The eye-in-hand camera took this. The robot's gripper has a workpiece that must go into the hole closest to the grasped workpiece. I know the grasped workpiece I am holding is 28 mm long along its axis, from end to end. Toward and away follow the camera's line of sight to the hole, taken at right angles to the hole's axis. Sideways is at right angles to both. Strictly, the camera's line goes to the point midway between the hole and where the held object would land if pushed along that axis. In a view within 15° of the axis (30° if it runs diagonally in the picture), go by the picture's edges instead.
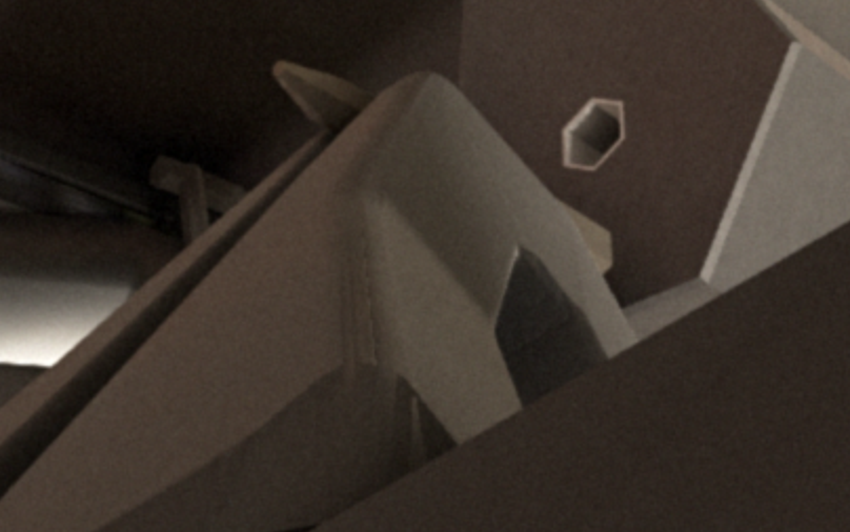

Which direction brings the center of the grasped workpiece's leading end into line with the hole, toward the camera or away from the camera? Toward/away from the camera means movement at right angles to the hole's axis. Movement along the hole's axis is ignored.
away
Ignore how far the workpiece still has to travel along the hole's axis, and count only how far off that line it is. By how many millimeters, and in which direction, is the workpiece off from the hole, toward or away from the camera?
9.3 mm toward the camera
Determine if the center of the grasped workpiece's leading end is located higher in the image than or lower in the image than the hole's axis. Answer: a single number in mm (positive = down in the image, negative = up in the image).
7.0
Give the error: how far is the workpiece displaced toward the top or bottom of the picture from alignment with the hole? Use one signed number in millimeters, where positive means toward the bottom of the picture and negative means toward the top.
+7.0 mm
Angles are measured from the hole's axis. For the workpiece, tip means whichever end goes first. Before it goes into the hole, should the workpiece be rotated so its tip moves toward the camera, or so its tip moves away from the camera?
It should be rotated so its tip moves toward the camera.
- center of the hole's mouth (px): (592, 134)
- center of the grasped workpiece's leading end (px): (586, 258)
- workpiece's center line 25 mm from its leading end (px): (314, 90)
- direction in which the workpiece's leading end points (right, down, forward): [0.60, 0.42, 0.68]
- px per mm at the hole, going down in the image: 15.2
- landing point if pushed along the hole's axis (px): (616, 277)
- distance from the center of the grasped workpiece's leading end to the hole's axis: 11.6 mm
